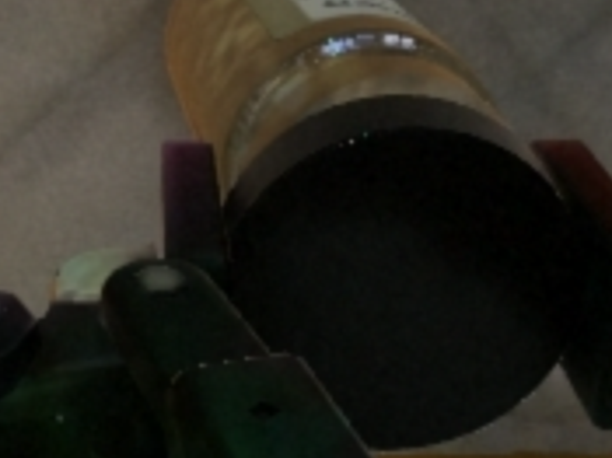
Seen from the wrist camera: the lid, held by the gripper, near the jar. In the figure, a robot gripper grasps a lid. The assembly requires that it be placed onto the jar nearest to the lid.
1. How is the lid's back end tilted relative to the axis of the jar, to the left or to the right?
Left
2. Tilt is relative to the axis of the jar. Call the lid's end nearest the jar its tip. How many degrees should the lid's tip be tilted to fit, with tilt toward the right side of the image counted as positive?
-6°
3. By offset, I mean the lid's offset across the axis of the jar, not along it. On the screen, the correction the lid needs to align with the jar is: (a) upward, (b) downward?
(a) upward
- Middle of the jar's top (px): (391, 209)
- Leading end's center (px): (386, 257)
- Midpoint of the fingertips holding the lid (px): (362, 199)
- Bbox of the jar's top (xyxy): [253, 74, 527, 335]
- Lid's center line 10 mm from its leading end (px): (401, 297)
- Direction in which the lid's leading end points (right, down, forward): [-0.02, -0.39, 0.92]
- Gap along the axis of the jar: 5.5 mm
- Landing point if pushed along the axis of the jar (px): (374, 239)
